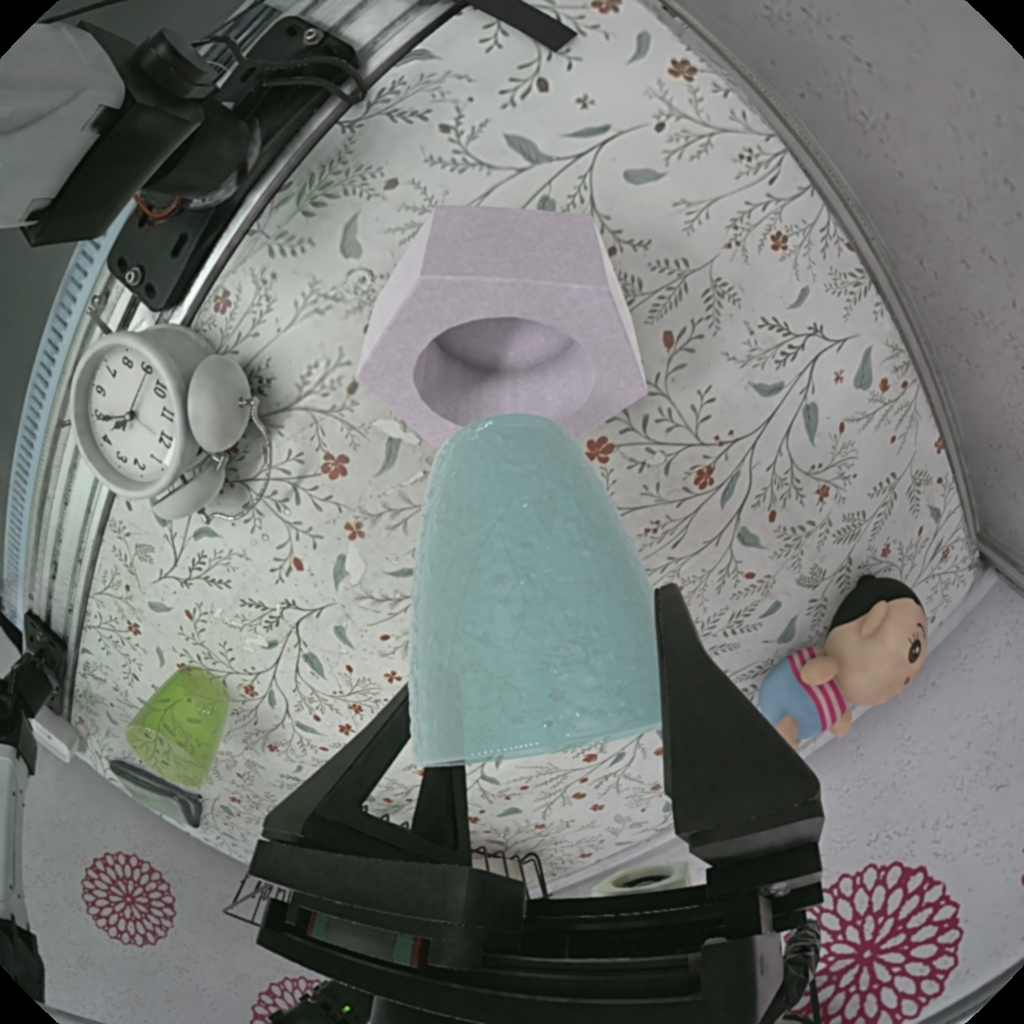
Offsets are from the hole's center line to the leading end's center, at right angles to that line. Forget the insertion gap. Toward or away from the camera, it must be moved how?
Toward the camera

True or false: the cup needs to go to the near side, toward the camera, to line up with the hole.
True

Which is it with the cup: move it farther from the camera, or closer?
Move it closer to the camera, 6.4 mm.

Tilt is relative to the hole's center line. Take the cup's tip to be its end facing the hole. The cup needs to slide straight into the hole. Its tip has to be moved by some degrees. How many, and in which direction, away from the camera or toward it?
7 degrees, toward the camera.

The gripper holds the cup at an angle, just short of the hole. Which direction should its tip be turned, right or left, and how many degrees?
Right, 8 degrees

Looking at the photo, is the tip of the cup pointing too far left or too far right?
It's pointing too far left.

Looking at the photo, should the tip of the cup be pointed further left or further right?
It should be pointed further right.

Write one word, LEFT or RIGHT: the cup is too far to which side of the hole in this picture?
RIGHT

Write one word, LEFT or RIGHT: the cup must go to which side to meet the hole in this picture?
LEFT
